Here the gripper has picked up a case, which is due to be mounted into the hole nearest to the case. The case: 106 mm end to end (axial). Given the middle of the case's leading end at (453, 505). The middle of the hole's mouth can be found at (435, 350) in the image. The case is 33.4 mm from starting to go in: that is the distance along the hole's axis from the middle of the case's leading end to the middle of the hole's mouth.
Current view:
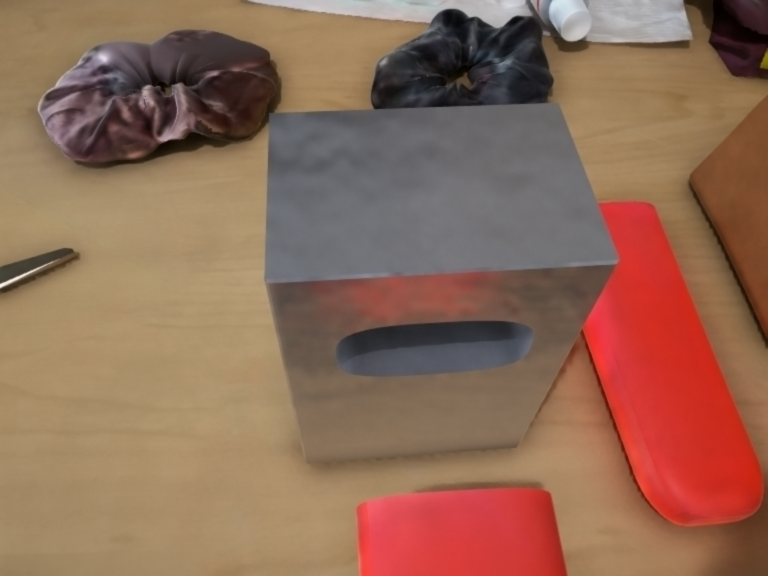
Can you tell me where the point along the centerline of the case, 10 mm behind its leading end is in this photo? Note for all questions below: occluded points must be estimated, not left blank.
(460, 554)
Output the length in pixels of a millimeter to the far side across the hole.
2.1
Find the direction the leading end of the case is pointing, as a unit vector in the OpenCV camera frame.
[-0.08, -0.79, 0.61]
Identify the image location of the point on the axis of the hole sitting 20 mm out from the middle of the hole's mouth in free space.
(447, 430)
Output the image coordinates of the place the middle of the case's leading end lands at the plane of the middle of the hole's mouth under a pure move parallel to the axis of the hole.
(432, 369)
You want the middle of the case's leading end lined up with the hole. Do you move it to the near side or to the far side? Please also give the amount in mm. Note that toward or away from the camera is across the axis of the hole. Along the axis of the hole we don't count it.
9.8 mm to the near side
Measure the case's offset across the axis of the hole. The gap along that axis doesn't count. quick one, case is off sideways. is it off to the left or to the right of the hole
to the left
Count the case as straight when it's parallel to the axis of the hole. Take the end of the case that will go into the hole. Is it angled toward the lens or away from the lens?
Away from the lens
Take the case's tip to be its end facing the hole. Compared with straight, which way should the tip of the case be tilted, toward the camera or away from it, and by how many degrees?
Toward the camera, 2°
